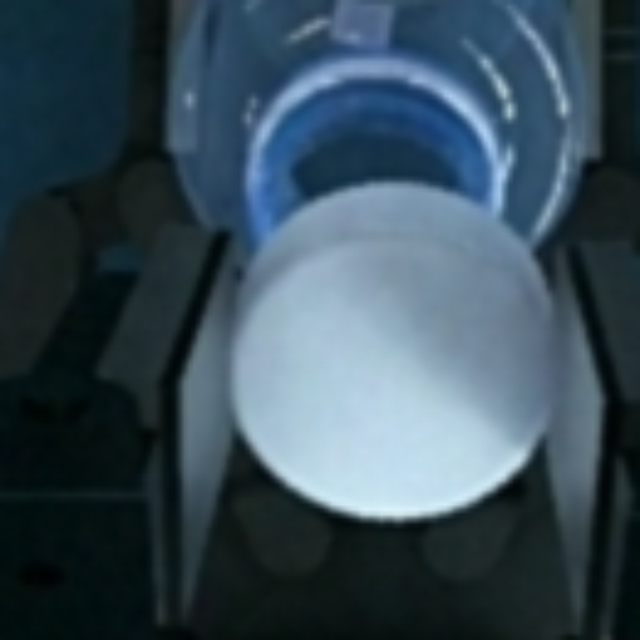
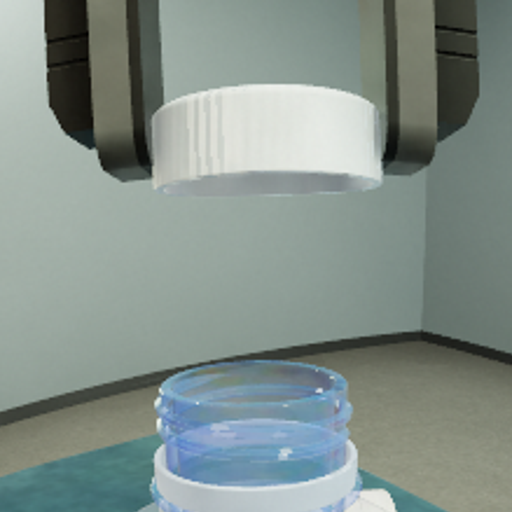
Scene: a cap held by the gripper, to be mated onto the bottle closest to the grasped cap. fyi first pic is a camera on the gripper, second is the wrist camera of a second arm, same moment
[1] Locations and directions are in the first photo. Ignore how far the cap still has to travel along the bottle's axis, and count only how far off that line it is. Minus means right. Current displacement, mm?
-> -2.9 mm
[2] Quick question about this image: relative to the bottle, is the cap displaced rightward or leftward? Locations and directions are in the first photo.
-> It's displaced rightward.
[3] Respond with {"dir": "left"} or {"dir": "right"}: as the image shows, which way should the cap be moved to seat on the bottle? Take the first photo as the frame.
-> {"dir": "left"}
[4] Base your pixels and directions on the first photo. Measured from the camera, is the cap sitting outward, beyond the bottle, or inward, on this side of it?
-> Inward
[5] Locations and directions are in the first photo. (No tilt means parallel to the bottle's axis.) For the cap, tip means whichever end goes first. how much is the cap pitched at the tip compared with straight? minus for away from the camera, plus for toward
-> -4°
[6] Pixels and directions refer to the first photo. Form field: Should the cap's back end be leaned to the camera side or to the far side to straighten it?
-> The back end should be leaned 4° to the far side.
